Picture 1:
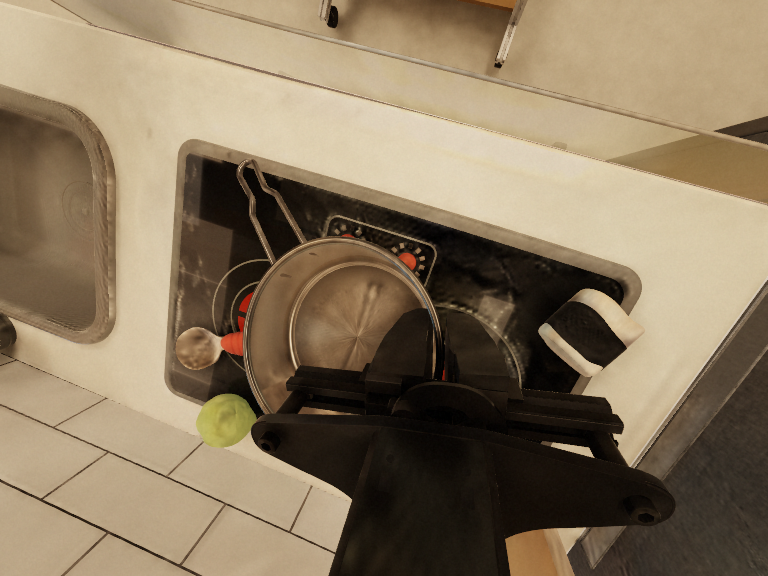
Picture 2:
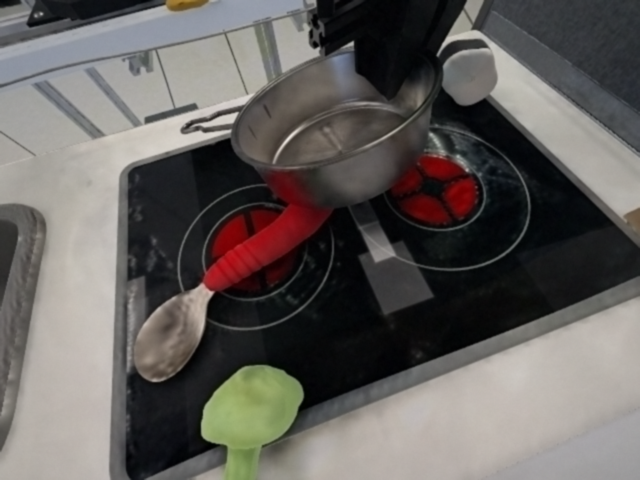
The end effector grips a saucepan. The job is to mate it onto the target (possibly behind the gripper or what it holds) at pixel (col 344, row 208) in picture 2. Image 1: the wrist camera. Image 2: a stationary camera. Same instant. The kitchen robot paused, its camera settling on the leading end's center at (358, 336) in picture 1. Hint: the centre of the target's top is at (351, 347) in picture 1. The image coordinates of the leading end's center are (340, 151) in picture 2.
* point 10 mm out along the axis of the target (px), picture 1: (347, 354)
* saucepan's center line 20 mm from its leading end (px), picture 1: (343, 342)
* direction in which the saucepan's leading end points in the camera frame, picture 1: [0.27, 0.02, 0.96]
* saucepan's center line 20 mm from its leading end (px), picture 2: (331, 118)
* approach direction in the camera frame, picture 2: [0.07, 0.43, 0.90]
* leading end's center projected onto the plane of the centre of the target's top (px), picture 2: (340, 179)
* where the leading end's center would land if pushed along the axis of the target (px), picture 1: (368, 321)
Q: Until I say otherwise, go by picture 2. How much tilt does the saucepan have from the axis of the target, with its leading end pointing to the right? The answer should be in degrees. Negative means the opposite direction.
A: 14
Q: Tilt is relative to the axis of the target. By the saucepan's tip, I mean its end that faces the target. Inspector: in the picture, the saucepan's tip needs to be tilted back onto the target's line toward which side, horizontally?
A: Left
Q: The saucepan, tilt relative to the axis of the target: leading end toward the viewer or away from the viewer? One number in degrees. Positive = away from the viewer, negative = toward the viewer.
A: -8
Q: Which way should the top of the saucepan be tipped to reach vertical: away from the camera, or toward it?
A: toward
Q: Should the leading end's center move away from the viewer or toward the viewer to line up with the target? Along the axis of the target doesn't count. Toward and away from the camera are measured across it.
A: toward
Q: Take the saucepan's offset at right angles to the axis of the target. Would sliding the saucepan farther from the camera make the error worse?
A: Yes
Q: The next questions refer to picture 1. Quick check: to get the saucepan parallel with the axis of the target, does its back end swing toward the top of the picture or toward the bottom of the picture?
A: down
